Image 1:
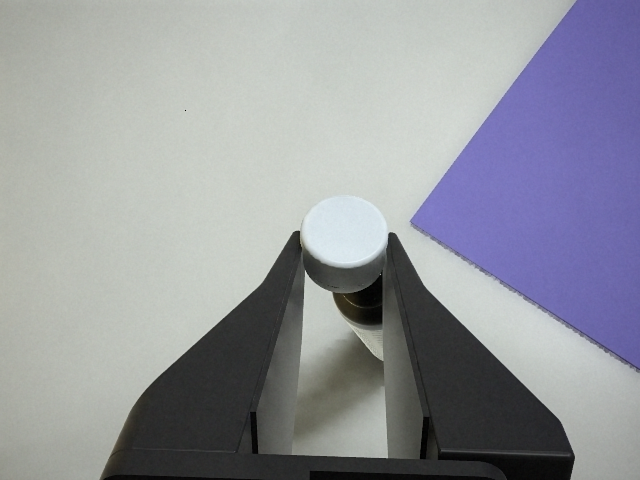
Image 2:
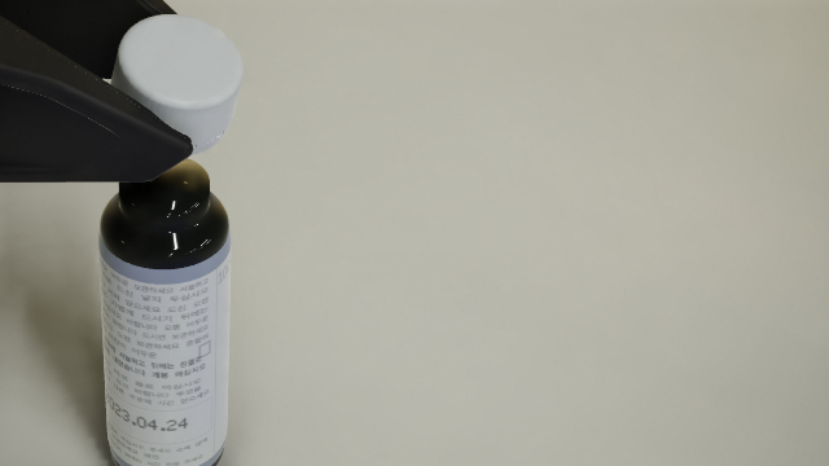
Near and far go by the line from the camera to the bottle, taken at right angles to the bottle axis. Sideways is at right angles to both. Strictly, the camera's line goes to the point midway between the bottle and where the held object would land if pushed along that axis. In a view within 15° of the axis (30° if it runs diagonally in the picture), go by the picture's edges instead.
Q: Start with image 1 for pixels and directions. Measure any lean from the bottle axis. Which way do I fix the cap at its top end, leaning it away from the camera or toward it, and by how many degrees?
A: Toward the camera, 4°
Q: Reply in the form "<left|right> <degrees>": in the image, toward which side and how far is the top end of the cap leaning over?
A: right 16
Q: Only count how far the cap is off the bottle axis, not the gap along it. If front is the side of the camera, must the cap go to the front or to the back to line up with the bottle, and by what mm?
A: To the front, 2.2 mm.
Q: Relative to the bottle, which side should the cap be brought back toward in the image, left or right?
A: Right
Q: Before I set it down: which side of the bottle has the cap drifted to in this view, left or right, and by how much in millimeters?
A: Left, 2.5 millimeters
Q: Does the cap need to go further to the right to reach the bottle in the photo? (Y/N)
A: Y
